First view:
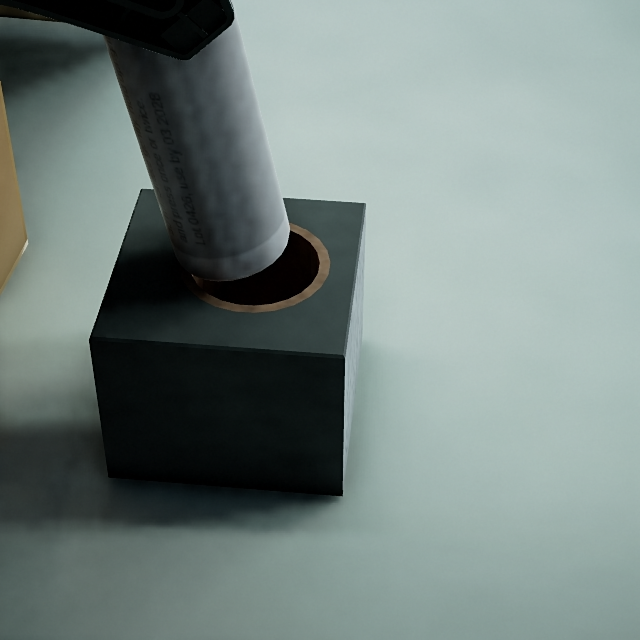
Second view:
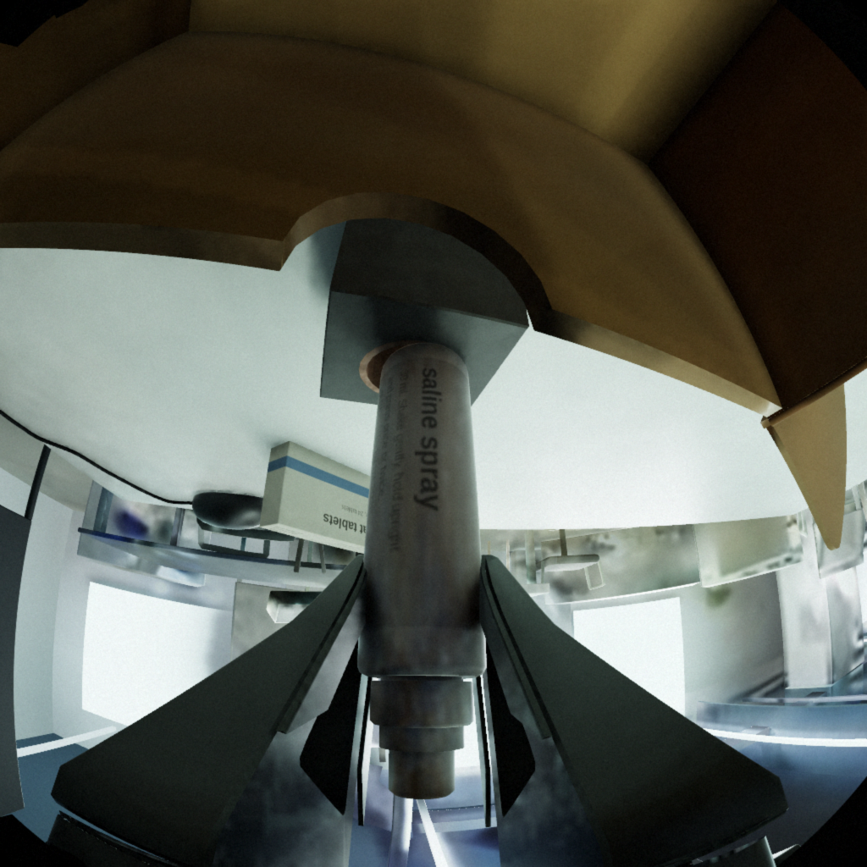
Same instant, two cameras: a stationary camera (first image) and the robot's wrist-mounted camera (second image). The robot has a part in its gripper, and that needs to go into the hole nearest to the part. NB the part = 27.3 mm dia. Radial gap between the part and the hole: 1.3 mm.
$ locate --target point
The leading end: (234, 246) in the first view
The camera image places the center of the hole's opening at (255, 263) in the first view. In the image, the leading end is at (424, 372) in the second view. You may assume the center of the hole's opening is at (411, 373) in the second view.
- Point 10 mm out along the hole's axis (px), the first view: (253, 229)
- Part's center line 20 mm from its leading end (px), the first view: (214, 178)
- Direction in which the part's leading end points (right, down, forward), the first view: [0.18, 0.72, 0.67]
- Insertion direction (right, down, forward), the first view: [0.00, 0.75, 0.66]
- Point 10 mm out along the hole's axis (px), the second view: (410, 399)
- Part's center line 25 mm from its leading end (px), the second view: (423, 434)
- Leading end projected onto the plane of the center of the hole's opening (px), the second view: (424, 366)
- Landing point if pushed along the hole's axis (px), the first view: (234, 253)
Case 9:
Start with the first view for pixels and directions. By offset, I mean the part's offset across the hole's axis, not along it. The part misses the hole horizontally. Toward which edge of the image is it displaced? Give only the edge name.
left
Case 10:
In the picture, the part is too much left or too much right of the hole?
Too much left
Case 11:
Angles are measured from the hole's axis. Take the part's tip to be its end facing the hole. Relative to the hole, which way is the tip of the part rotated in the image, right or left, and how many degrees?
Right, 11 degrees
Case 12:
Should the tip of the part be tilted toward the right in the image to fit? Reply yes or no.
no
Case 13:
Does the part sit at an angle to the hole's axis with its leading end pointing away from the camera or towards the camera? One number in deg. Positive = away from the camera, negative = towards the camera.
1
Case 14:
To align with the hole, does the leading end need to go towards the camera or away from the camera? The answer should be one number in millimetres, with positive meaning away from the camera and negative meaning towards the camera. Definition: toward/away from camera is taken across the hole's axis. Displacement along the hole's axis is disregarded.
-3.9
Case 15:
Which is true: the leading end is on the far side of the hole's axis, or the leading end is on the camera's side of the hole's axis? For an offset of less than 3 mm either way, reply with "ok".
Far side
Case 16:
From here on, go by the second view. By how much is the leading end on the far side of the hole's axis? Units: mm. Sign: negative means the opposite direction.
-4.4
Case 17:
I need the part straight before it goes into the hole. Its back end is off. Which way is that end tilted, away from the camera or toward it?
Toward the camera.
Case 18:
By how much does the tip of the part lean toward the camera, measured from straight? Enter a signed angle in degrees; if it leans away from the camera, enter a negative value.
-11°
